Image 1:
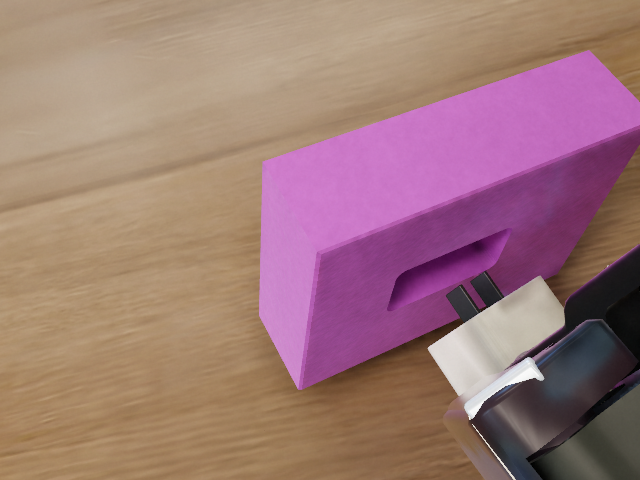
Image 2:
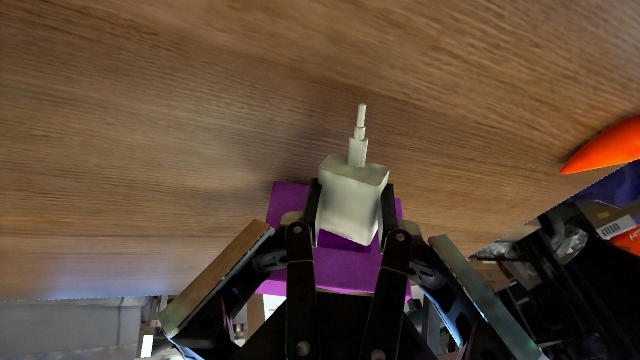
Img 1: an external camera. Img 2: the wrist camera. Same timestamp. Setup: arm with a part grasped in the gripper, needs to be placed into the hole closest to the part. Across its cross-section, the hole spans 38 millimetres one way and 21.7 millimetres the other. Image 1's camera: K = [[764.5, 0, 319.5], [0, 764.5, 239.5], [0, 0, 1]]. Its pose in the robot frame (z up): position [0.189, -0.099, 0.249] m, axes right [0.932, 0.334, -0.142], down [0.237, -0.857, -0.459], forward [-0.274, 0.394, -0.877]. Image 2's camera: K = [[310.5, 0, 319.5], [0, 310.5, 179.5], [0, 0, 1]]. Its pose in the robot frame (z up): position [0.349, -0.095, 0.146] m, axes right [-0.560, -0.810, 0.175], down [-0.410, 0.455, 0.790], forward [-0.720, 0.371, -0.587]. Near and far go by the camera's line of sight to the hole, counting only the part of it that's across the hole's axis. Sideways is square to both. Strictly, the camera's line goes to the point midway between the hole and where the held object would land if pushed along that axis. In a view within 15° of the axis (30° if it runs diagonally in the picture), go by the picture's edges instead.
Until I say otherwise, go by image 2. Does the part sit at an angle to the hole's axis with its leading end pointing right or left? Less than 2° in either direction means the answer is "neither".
Right

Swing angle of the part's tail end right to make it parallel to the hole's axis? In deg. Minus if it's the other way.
12

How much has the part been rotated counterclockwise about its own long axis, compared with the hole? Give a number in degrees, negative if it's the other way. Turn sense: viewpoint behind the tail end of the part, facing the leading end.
-25

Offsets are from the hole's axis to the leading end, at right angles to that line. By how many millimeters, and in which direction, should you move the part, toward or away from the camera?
3 mm away from the camera

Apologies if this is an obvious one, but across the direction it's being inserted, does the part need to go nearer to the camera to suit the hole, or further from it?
further

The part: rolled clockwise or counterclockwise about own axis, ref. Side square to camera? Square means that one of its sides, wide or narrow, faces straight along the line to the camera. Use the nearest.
Clockwise

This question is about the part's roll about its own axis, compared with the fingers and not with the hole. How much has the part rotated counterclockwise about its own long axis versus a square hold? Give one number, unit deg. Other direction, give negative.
-21

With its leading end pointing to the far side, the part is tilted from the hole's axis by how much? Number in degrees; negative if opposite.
-11

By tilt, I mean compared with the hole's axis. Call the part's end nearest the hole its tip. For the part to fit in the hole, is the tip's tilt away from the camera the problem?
No
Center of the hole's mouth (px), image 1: (449, 270)
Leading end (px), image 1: (465, 282)
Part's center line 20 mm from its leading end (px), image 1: (509, 344)
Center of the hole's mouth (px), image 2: (344, 236)
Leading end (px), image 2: (346, 235)
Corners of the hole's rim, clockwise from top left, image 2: (318, 219), (370, 226), (371, 253), (316, 246)
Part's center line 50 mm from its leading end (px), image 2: (352, 176)
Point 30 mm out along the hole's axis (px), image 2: (354, 213)
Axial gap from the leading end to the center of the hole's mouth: 7 mm
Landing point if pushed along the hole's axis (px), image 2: (344, 240)
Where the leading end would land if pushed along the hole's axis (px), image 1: (452, 263)
